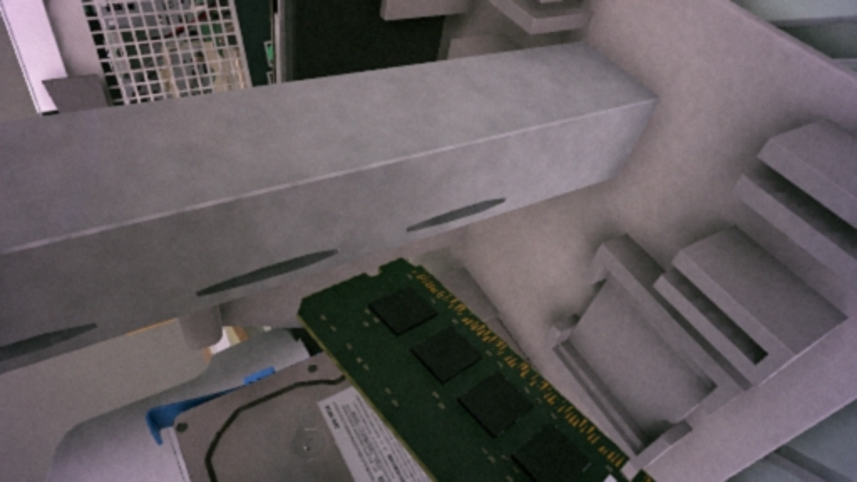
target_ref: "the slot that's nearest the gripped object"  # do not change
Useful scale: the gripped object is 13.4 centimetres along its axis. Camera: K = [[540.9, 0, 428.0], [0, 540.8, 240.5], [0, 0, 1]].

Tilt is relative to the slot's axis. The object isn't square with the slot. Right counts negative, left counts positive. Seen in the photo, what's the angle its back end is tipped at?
-10.3°

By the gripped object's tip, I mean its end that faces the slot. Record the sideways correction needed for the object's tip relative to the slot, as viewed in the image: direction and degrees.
Right, 10.3°

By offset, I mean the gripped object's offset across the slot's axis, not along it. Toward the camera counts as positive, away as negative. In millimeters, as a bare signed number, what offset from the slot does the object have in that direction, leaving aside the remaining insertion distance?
3.0

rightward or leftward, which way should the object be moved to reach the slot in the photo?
leftward

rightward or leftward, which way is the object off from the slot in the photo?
rightward

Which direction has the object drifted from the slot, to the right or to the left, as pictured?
It has drifted to the right.
